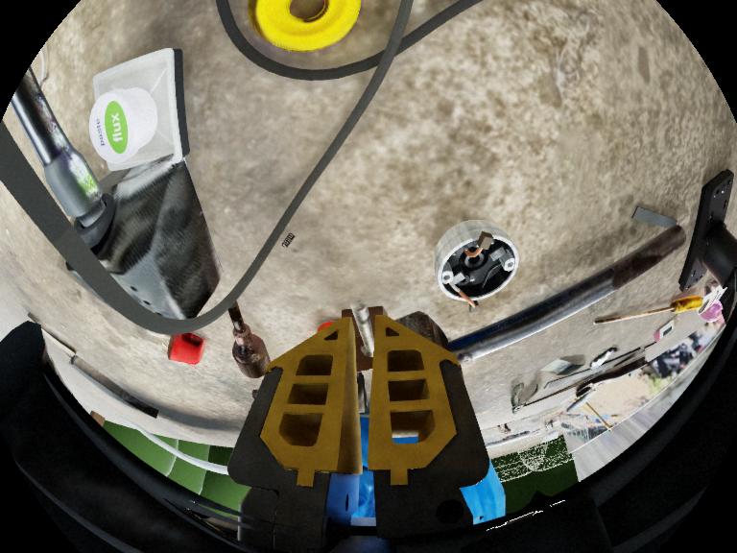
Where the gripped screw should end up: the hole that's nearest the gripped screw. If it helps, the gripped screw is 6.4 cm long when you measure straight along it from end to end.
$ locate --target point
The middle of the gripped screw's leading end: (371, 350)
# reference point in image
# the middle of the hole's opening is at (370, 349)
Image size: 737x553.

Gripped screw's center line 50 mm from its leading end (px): (362, 319)
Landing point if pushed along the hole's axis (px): (371, 352)
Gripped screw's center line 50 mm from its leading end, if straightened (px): (370, 345)
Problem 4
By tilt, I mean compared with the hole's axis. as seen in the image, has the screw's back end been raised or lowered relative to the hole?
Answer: it's been raised.
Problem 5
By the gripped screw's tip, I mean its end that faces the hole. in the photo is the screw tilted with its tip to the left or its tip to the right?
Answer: right
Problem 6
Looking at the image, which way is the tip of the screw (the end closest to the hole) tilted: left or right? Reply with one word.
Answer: right
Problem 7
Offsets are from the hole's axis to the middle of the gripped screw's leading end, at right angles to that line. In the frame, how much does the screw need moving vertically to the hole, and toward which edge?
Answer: 2 mm, toward the top edge
